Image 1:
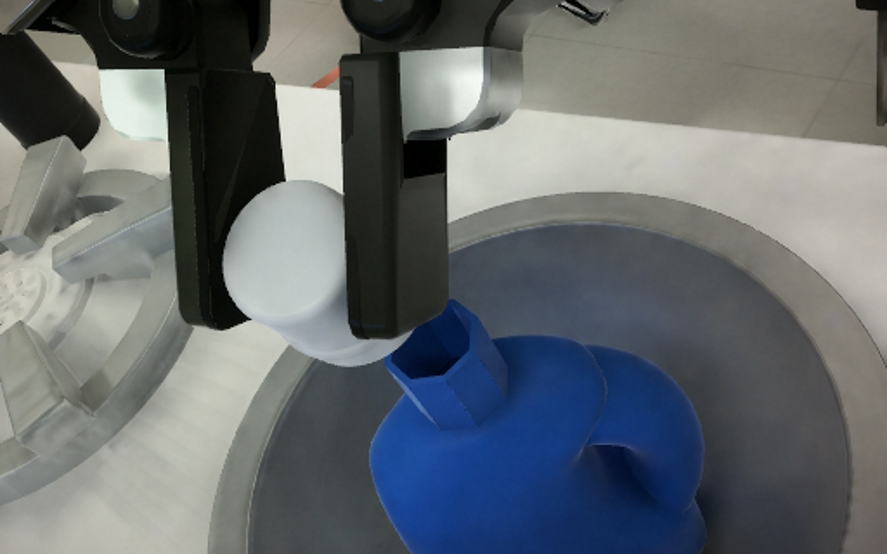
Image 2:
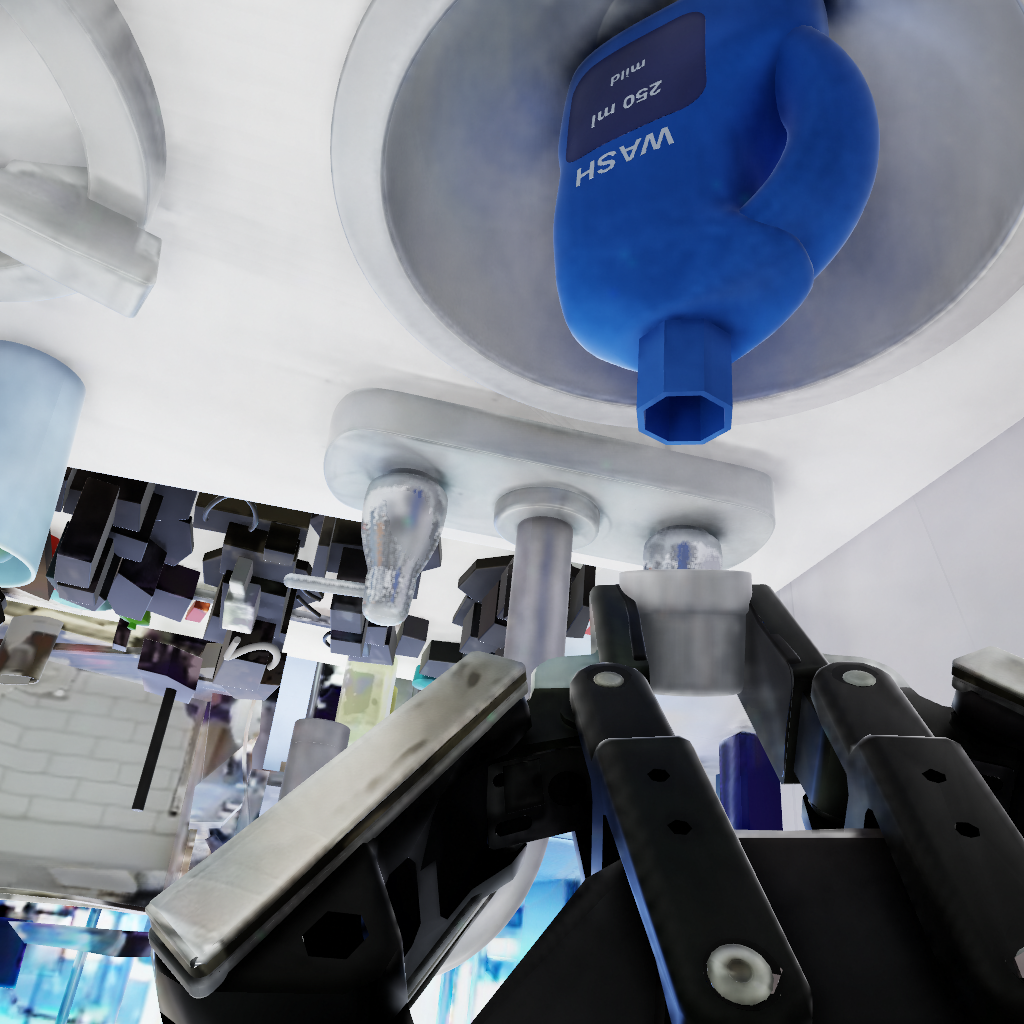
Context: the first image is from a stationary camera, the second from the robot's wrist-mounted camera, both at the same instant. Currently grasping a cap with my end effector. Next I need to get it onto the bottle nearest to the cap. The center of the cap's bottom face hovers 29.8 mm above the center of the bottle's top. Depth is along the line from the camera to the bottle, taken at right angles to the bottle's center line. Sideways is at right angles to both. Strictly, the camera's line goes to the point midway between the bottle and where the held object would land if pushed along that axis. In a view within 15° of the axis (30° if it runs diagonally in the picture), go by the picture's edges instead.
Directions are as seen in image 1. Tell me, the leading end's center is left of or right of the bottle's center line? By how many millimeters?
Left, 5.4 mm
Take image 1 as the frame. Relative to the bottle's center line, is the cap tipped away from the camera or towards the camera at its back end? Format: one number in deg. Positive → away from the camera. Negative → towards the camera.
-19
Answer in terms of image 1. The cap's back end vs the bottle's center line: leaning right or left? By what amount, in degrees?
Left, 12 degrees
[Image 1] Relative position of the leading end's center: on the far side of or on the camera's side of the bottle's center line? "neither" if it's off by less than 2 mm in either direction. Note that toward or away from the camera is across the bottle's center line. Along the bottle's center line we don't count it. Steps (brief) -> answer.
Image 1: leading end at [357, 289], bottle at [430, 341]
Image 2: leading end at [684, 572], bottle at [684, 419]
Let g be the gap along the axis, d the offset away from image 1's camera, and s the offset to the right in image 1
s ≈ -5.4 mm
In image 1 it looks 13.6 mm out along the axis: 0.65 g + 0.76 d + 0.02 s = 13.6
In image 2 it looks 29.7 mm out along the axis: 0.82 g - 0.47 d - 0.33 s = 29.7
Solving: g = 29.8 mm, d = -7.4 mm
=> Camera's side
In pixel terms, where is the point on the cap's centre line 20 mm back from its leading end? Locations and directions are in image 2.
[685, 676]
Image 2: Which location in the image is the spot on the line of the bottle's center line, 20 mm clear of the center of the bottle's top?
[684, 505]
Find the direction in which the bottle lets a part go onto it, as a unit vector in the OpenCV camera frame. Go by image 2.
[0.09, -0.88, 0.47]
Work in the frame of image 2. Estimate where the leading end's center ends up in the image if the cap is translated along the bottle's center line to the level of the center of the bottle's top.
[683, 445]
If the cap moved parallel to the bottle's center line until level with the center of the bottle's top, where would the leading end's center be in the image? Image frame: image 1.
[425, 382]
